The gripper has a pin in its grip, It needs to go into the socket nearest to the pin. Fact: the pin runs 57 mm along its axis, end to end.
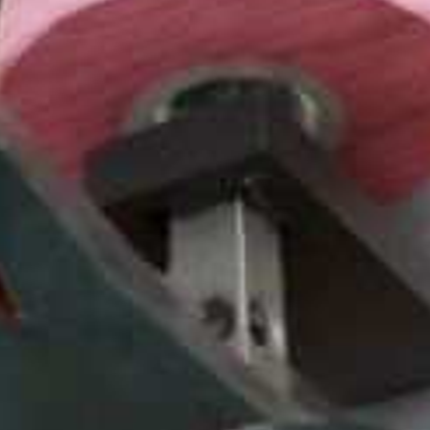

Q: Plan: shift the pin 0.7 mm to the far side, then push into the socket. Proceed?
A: No. Tilt the pin's back end 8° toward the top of the picture and 5° to the near side, pivoting on its leading end. Then make that move, and guide it straight in.
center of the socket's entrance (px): (205, 323)
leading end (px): (198, 317)
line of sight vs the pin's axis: 45°
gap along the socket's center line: 2.7 mm
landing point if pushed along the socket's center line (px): (210, 325)
